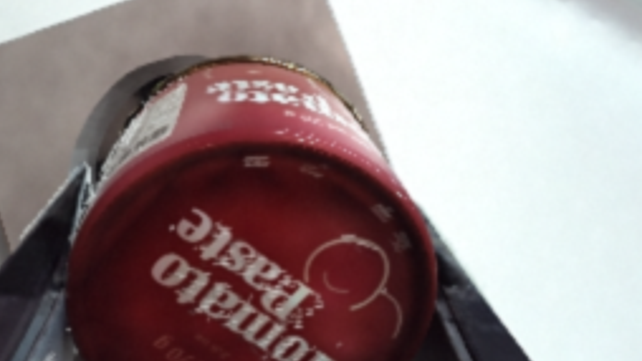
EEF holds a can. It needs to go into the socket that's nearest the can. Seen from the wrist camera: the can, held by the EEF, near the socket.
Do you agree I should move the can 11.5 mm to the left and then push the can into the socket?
Not yet. Swing the can's back end 22° toward the top of the picture, pivoting on its leading end. Then make that move, and push it straight in.
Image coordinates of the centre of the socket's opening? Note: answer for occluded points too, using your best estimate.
(193, 176)
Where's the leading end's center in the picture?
(244, 182)
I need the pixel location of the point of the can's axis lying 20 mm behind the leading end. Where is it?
(248, 234)
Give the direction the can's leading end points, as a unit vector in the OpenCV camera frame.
[-0.05, -0.30, 0.95]
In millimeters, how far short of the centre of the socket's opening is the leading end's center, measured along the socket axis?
Hard to tell when looking along the axis: roughly 12 to 25 mm. A look from the side would help.
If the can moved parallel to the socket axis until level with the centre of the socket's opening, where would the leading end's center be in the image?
(243, 178)
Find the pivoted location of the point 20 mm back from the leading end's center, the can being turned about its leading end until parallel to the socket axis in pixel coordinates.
(247, 191)
